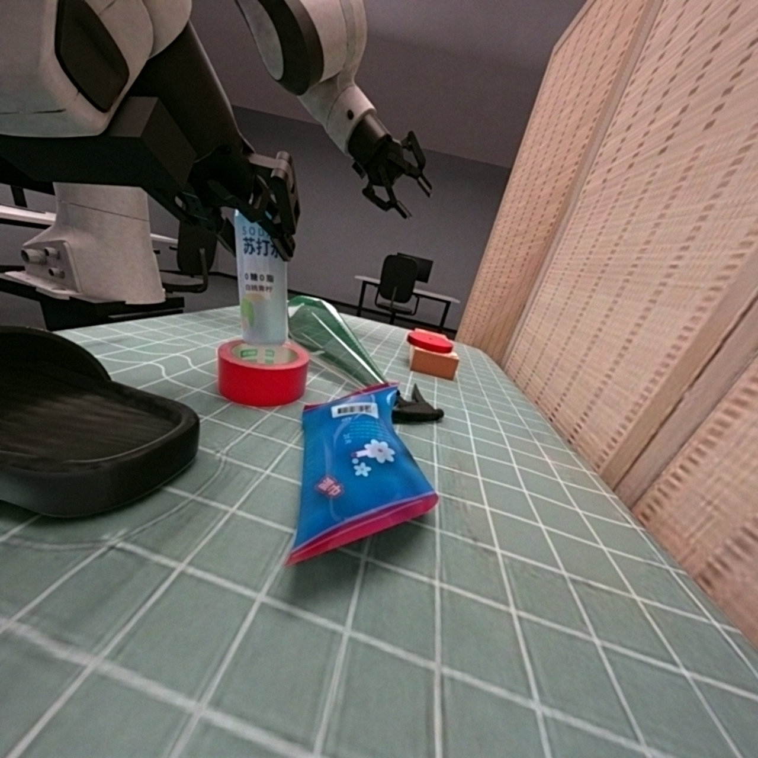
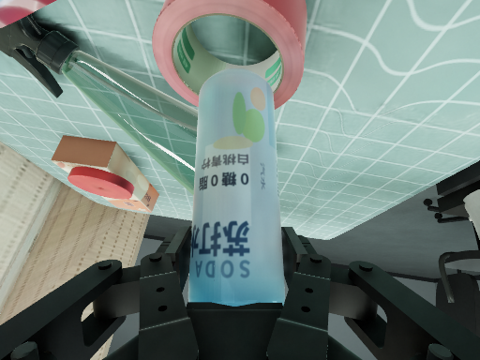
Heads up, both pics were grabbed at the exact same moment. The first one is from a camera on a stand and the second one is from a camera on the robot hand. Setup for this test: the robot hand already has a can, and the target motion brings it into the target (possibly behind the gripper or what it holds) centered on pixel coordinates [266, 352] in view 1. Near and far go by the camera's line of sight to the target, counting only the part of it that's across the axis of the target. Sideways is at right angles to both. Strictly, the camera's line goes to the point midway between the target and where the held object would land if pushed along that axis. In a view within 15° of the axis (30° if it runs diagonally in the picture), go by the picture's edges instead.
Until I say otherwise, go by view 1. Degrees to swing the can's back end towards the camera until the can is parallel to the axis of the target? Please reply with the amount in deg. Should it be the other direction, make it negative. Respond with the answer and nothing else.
+9

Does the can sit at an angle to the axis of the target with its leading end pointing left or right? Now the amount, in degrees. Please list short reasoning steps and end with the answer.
Leading end at (265, 344)
50 mm back along its center line: (264, 302)
If it were straight, that would be at (268, 303)
The difference has a component of 4.3 px left
At about 0.93 px/mm, that's 4.3 / 0.93 = 4.6 mm
Its back end leans asin(4.6 / 50) = 5° that way, so its leading end points right
=> 5 deg right

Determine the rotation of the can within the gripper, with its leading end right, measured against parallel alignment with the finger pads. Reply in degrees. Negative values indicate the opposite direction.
+1

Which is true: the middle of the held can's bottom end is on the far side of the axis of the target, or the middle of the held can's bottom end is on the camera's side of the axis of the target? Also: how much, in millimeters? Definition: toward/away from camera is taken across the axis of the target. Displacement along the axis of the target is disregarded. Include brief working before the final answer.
View 1: leading end at (265, 344), target at (266, 352)
View 2: leading end at (236, 89), target at (227, 70)
Let g be the gap along the axis, d the offset away from view 1's camera, and s the offset to the right in view 1
s ≈ -1.3 mm
In view 1 it looks 10.1 mm out along the axis: 0.94 g + 0.34 d = 10.1
In view 2 it looks 9.2 mm across the axis (right is positive): 0.64 d - 0.77 s = 9.2
Solving: g = 6.1 mm, d = 12.8 mm
=> 12.8 mm to the far side

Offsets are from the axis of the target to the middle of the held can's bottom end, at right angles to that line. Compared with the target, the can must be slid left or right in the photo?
Right

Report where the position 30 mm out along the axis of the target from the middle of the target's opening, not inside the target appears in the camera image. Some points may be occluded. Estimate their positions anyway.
(268, 328)

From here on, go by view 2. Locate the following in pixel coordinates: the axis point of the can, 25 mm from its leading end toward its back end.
(236, 120)

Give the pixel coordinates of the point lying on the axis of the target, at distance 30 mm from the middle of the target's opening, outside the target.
(219, 104)

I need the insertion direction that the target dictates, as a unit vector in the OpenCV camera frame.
[0.15, -0.90, 0.41]

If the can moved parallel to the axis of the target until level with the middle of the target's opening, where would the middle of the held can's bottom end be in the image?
(237, 83)

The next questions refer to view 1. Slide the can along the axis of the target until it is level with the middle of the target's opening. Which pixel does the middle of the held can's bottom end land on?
(265, 348)

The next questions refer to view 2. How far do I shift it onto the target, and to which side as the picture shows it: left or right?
8.8 mm to the left
